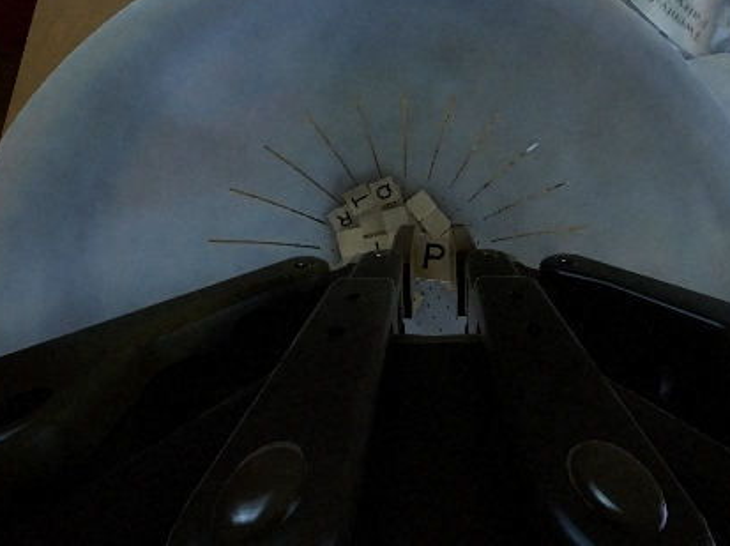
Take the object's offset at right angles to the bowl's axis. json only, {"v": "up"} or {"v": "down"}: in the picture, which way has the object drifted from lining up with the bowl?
{"v": "up"}
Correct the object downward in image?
Yes
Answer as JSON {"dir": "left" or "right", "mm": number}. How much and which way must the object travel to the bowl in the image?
{"dir": "left", "mm": 10.3}
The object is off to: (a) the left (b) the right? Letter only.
b
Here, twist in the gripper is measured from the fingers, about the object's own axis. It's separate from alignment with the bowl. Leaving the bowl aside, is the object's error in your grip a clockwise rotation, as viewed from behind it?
Yes
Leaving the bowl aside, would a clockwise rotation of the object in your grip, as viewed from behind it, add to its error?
Yes
